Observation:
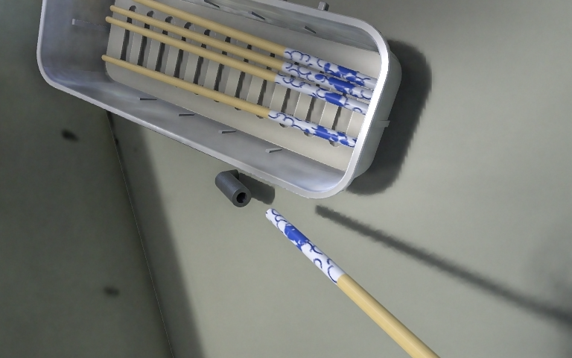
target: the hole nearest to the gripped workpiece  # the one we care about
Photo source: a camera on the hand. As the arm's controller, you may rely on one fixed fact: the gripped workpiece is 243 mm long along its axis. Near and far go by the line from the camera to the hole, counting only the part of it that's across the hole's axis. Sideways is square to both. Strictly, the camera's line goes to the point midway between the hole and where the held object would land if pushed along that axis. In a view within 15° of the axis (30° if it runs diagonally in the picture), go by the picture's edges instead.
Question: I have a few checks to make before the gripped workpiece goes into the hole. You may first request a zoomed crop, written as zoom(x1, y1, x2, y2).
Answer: zoom(220, 150, 320, 250)
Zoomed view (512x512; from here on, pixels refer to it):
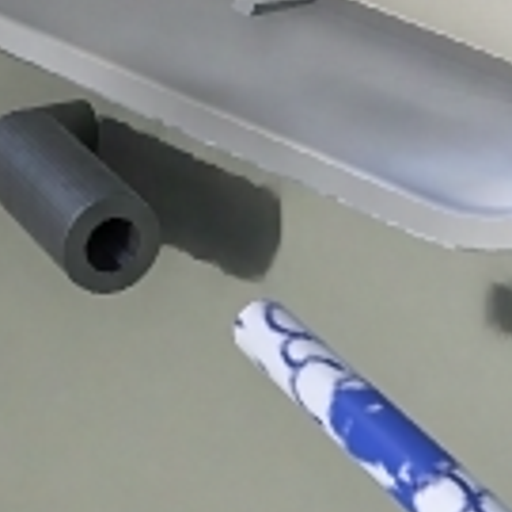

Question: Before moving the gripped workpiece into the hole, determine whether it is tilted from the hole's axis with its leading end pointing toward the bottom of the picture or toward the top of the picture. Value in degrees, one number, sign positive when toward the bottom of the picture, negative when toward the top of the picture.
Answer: 0
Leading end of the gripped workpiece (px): [258, 323]
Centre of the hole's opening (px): [112, 245]
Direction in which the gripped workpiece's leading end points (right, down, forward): [-0.47, -0.34, 0.81]
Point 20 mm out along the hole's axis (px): [174, 305]
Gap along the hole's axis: 38 mm
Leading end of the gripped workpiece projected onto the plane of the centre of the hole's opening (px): [132, 206]
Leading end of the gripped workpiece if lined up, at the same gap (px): [235, 366]
